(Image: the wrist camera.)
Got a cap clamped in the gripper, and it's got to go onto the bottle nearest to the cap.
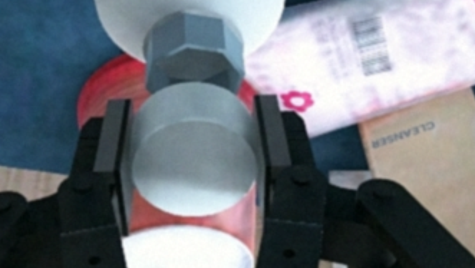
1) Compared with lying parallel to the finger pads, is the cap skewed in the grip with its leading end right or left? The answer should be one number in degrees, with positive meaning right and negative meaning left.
-1
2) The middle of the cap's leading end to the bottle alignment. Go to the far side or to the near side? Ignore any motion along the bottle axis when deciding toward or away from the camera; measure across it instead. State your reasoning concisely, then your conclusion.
Leading end at (193, 134), bottle at (195, 81)
Gap along the axis ≈ 16.0 mm
Pushed straight on, it lands at (191, 95)
Its miss has a component of 13.3 px to the far side
Scale that way ≈ 2.32 px/mm
Offset = 13.3 / 2.32 = 5.7 mm
=> near side
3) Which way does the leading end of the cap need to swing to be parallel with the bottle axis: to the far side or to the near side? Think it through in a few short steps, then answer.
Leading end at (193, 134)
10 mm back along its center line: (194, 155)
If it were straight, that would be at (194, 160)
The difference has a component of 4.7 px to the near side
At about 2.22 px/mm, that's 4.7 / 2.22 = 2.1 mm
Its back end leans asin(2.1 / 10) = 12° that way, so its leading end points to the far side
=> near side
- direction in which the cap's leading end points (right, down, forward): [-0.05, -0.62, 0.78]
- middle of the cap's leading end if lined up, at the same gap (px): (197, 120)
